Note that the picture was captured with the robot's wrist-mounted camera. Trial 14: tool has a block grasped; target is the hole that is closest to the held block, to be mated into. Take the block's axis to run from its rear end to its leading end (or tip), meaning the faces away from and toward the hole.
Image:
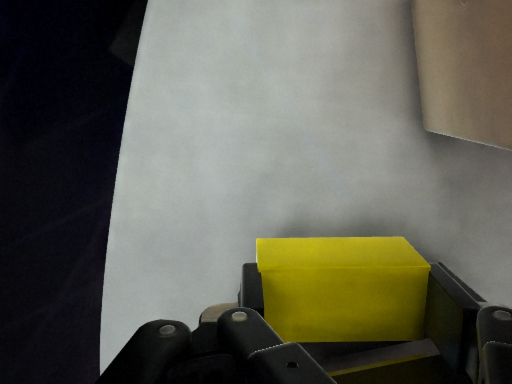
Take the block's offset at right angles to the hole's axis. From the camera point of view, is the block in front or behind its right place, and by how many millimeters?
Behind, 1.3 mm

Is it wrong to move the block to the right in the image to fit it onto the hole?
No

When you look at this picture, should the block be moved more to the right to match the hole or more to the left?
right

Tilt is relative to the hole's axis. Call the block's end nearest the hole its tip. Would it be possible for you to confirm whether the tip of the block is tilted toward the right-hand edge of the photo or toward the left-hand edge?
It is tilted toward the left-hand edge.

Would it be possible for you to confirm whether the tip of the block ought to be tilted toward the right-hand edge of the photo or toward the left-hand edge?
It ought to be tilted toward the right-hand edge.
